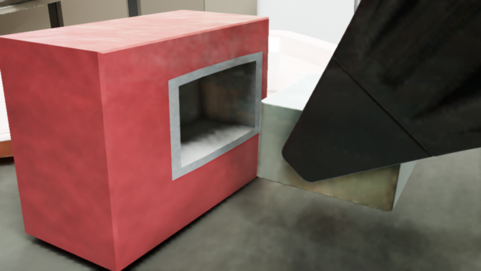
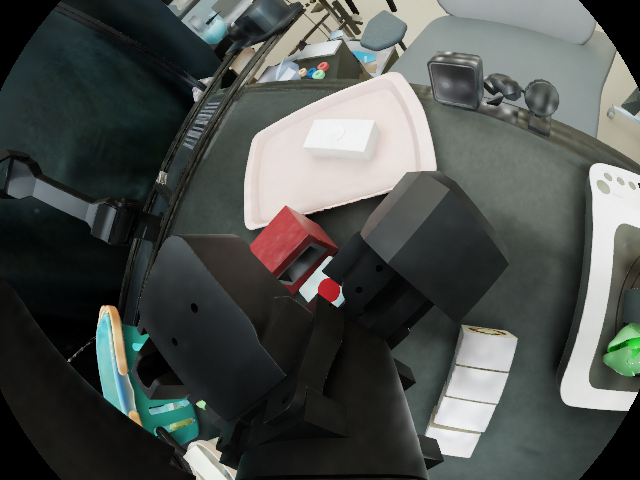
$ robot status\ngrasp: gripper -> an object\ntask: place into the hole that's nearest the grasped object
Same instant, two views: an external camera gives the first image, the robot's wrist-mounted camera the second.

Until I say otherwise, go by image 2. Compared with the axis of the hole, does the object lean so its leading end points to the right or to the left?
left
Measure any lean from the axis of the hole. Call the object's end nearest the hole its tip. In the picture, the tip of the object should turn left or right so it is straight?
right
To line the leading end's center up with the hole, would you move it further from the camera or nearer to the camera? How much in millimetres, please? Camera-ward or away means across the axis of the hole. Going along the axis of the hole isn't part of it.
further, 1 mm
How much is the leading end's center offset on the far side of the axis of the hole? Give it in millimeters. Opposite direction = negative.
-1
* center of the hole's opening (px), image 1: x=221, y=110
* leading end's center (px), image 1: x=284, y=120
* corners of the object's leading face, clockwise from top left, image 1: x=258, y=101, x=309, y=72, x=303, y=134, x=254, y=176
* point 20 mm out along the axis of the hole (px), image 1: x=281, y=121
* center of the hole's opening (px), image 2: x=300, y=265
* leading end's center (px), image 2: x=319, y=274
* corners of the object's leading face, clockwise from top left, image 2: x=329, y=254, x=340, y=258, x=311, y=291, x=298, y=290
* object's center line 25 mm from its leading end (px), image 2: x=339, y=296
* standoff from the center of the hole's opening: 17 mm
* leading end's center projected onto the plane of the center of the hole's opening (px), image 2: x=308, y=259
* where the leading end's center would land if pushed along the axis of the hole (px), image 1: x=236, y=110
